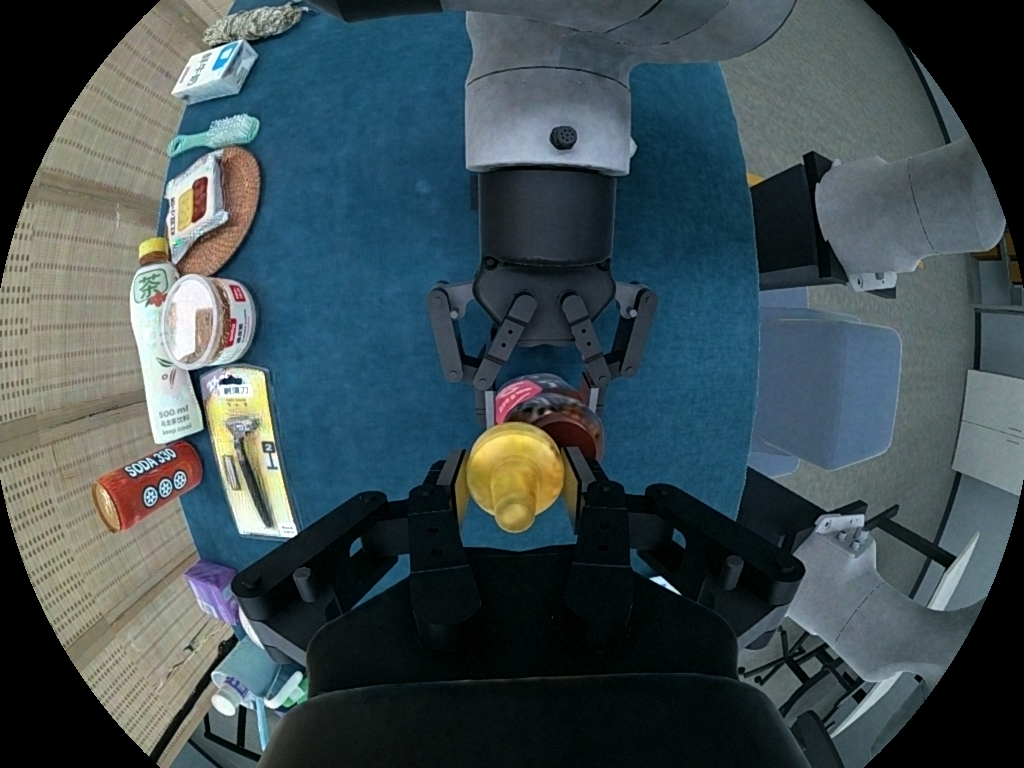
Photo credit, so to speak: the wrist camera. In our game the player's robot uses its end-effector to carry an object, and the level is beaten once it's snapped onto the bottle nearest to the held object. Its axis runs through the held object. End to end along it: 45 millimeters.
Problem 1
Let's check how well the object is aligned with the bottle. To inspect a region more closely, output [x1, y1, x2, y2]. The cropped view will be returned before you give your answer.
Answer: [350, 330, 650, 630]
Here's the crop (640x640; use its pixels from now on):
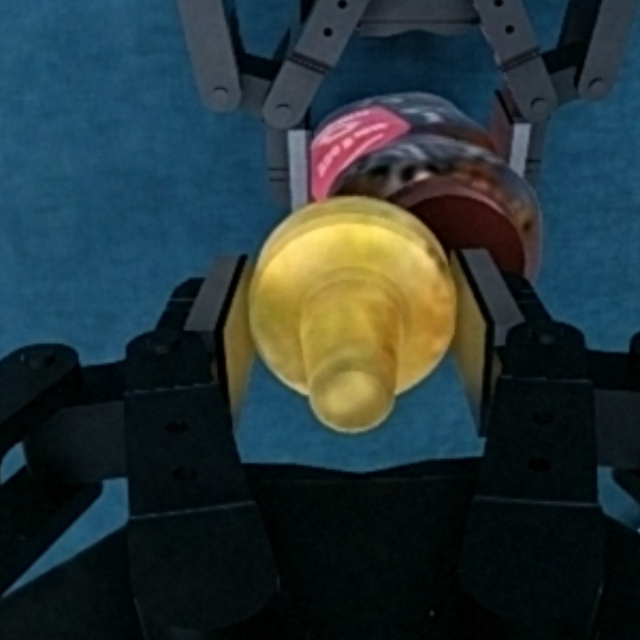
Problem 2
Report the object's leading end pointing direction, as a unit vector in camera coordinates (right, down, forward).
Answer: [0.00, -0.14, 0.99]
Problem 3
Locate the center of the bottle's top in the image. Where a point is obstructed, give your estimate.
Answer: (449, 271)
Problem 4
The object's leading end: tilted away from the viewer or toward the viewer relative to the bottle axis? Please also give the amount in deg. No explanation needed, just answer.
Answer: Away, 1°
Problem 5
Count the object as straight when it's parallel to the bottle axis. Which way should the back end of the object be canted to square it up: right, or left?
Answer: It should be canted right.
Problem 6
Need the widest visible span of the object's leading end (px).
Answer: 195 px
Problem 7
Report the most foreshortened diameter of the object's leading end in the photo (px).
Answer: 180 px
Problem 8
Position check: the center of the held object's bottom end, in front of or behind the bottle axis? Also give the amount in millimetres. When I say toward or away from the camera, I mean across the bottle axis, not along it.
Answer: In front, 9.0 mm
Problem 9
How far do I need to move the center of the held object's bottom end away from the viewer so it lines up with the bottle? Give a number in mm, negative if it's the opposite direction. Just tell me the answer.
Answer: 9.0
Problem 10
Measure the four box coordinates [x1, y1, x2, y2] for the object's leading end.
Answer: [254, 194, 449, 375]
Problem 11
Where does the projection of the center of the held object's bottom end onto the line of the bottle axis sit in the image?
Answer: (460, 290)
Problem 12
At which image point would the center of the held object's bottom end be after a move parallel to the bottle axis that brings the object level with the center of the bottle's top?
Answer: (348, 269)
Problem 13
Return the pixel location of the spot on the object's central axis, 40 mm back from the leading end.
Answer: (353, 376)
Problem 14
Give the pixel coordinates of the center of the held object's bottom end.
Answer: (351, 289)
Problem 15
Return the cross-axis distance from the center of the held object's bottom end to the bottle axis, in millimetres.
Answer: 23.4 mm
